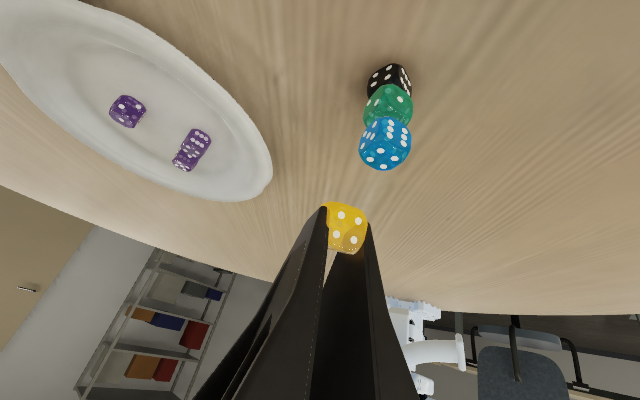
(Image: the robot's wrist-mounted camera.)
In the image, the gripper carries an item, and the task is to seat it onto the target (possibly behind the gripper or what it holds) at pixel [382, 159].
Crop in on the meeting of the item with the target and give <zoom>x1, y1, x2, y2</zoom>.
<zoom>260, 120, 420, 280</zoom>
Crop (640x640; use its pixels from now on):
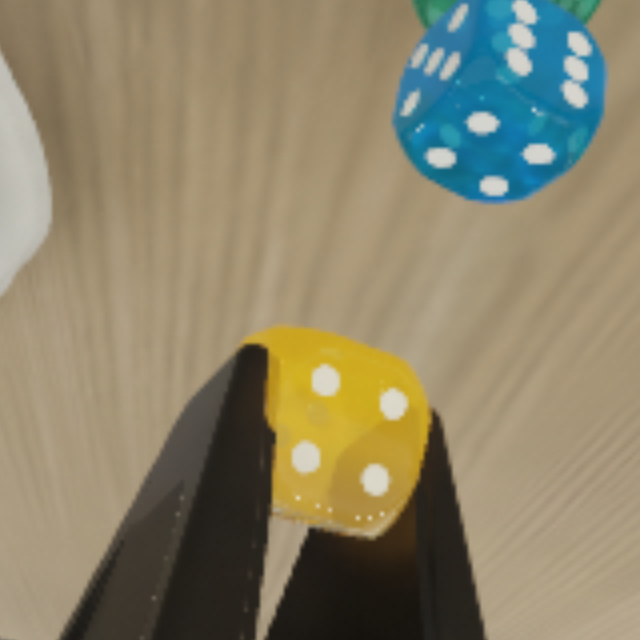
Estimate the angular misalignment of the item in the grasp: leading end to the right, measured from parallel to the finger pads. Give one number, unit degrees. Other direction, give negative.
0.0
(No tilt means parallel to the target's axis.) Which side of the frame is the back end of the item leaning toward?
Left
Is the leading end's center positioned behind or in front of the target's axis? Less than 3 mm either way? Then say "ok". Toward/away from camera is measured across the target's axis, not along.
Behind
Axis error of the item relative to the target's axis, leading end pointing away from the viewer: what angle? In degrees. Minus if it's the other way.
-15.2
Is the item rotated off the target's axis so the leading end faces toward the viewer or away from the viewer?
Toward
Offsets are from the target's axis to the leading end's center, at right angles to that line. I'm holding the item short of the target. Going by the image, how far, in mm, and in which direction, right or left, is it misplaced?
10.0 mm, left
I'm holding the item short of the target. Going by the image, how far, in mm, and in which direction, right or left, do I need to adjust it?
10.0 mm, right
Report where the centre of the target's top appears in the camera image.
(488, 156)
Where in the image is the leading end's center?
(332, 352)
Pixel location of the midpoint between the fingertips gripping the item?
(317, 410)
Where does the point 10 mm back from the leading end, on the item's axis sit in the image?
(303, 468)
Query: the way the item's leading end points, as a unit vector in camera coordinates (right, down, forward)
[0.26, -0.94, 0.23]
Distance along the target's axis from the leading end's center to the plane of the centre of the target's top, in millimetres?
19.8 mm
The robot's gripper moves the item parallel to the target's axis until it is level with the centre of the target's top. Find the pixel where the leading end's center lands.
(372, 168)
